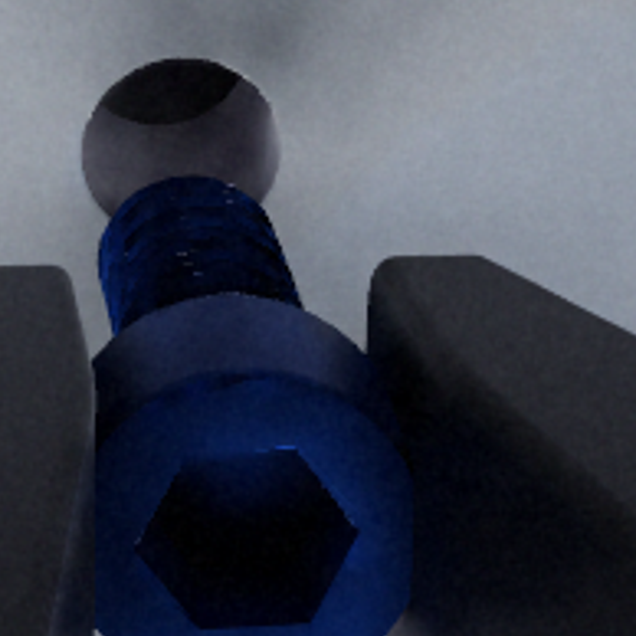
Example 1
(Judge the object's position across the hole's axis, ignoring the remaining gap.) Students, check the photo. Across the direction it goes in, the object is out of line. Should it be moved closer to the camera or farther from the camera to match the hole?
Closer
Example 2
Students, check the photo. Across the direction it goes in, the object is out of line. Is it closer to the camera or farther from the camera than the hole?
Farther
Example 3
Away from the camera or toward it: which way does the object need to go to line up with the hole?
toward
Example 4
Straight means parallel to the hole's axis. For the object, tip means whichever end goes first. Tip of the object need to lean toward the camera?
Yes
